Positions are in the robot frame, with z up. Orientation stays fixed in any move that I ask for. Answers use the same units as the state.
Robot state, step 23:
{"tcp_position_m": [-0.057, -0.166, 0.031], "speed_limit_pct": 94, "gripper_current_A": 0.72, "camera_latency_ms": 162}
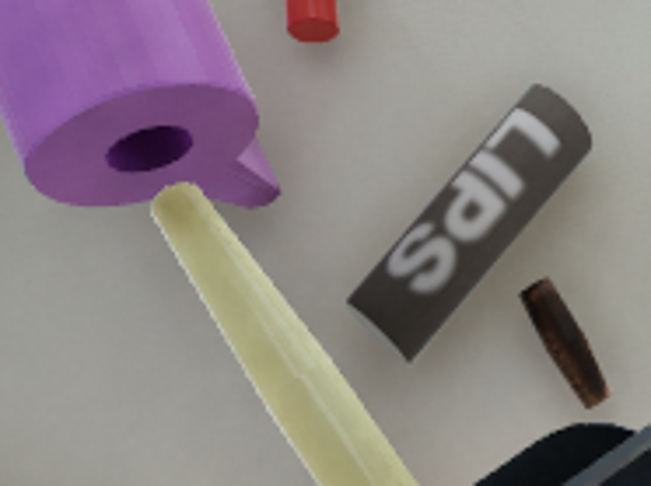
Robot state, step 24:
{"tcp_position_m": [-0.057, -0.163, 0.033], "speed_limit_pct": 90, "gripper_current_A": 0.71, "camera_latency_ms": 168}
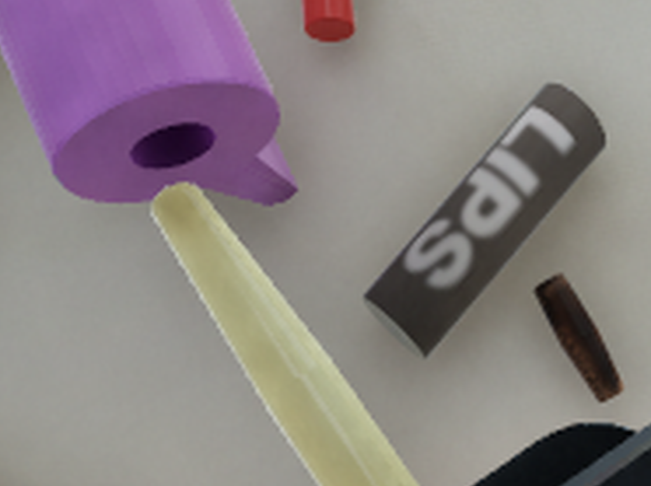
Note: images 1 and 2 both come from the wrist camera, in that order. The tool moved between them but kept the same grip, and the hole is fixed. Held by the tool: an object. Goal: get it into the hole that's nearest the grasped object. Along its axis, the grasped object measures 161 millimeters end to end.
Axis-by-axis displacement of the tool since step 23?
[0.000, 0.003, 0.002]

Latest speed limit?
90%

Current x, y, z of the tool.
[-0.057, -0.163, 0.033]
